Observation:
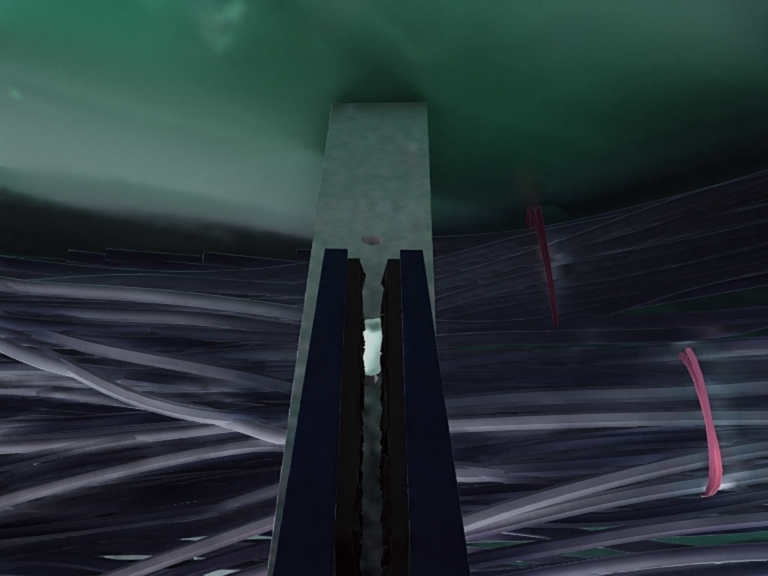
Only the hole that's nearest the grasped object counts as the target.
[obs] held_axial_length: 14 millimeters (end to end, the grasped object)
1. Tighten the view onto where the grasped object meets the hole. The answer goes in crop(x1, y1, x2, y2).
crop(320, 290, 440, 410)
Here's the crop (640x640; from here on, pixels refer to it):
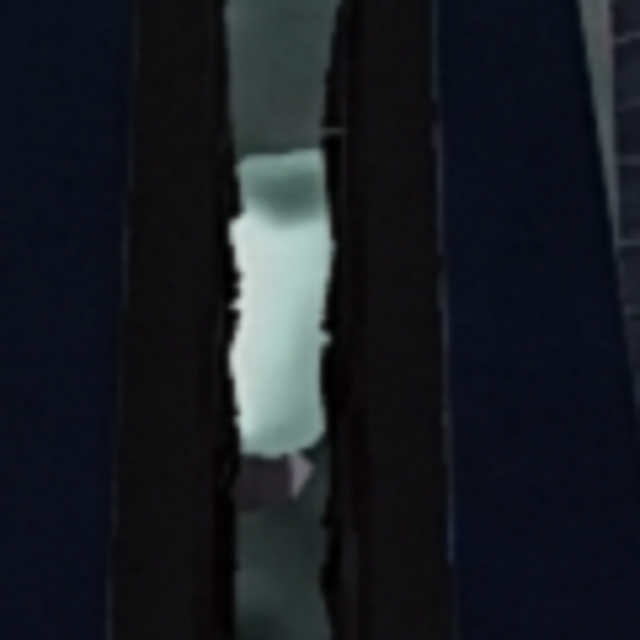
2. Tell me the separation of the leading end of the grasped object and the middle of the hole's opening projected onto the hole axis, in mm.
1 mm
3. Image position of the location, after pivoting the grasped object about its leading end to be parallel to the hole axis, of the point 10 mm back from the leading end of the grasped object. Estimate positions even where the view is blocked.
(260, 255)
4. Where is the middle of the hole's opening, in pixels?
(240, 479)
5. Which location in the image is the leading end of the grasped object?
(271, 455)
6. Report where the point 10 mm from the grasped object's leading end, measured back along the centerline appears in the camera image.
(279, 256)
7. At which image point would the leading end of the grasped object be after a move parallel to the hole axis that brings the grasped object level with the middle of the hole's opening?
(272, 481)
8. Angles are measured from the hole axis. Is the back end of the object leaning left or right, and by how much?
Right, 4°
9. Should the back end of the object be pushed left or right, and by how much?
Left, 4°
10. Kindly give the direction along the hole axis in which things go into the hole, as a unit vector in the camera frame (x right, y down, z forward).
[0.03, 0.73, 0.68]
